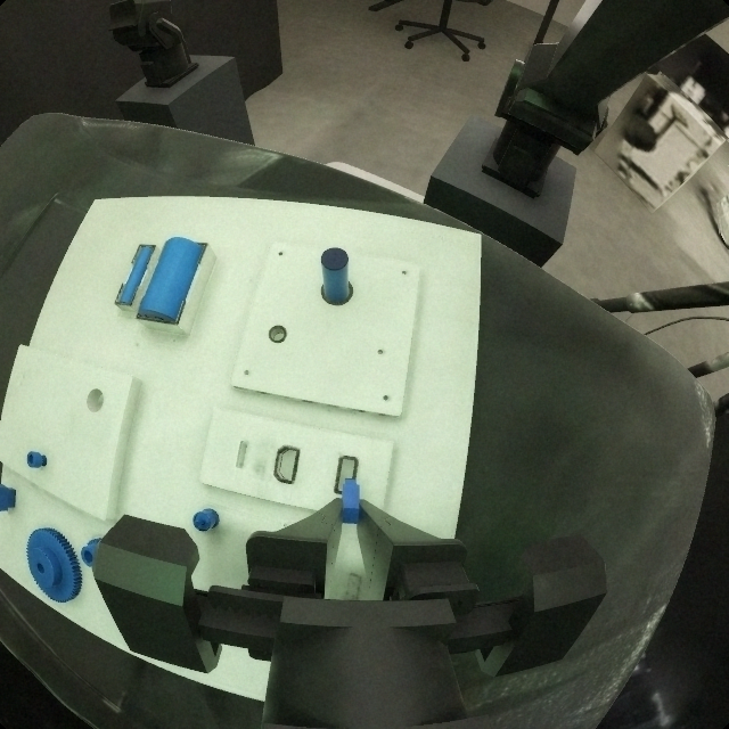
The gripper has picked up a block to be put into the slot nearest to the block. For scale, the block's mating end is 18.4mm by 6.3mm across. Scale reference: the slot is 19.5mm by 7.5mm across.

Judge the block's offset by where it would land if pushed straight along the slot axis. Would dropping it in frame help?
No
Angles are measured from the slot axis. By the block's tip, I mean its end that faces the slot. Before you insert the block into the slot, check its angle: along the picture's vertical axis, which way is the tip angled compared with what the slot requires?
Up
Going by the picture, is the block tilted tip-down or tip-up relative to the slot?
tip-up
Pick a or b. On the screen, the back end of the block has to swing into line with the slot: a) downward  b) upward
b
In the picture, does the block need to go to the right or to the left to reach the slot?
It needs to go to the left.
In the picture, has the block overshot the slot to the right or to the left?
It has overshot to the right.
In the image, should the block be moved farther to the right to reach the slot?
No
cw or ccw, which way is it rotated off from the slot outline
ccw
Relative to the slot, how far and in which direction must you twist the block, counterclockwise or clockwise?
Twist it 5.4° clockwise.
